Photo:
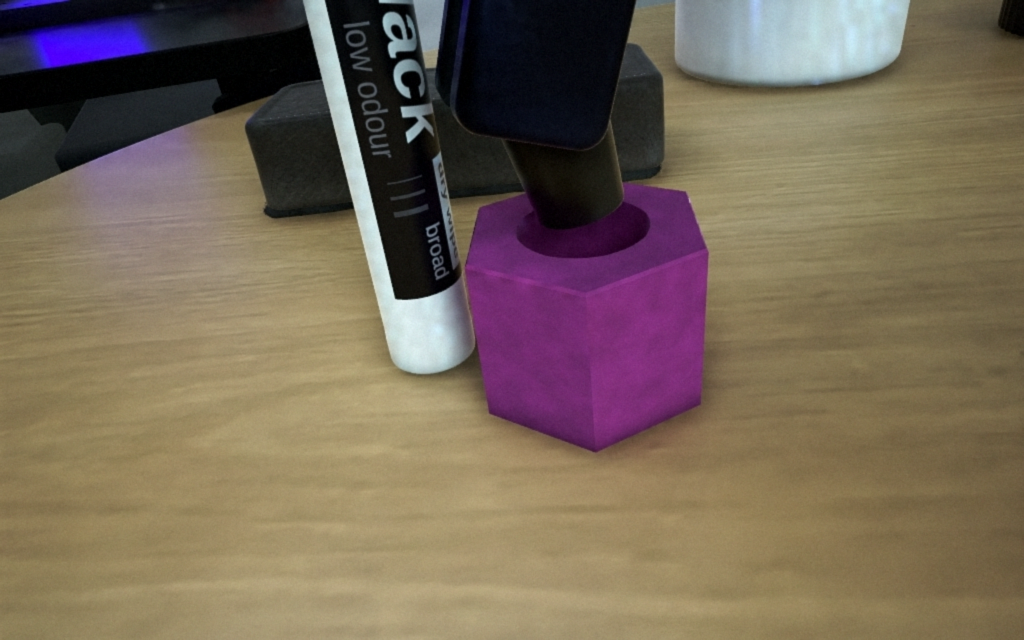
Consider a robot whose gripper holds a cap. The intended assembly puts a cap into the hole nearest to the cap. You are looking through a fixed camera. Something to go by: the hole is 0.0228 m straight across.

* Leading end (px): [580, 207]
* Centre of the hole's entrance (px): [582, 225]
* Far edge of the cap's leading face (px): [579, 189]
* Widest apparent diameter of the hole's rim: 134 px
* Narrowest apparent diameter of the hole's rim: 60 px
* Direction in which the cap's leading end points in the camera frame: [0.33, 0.80, 0.51]
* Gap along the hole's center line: 3.2 mm
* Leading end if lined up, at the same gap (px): [581, 208]
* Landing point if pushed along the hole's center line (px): [581, 224]
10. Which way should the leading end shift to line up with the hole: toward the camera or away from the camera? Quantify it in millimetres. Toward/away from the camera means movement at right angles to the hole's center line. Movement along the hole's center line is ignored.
Toward, 0.4 mm
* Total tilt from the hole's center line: 13°
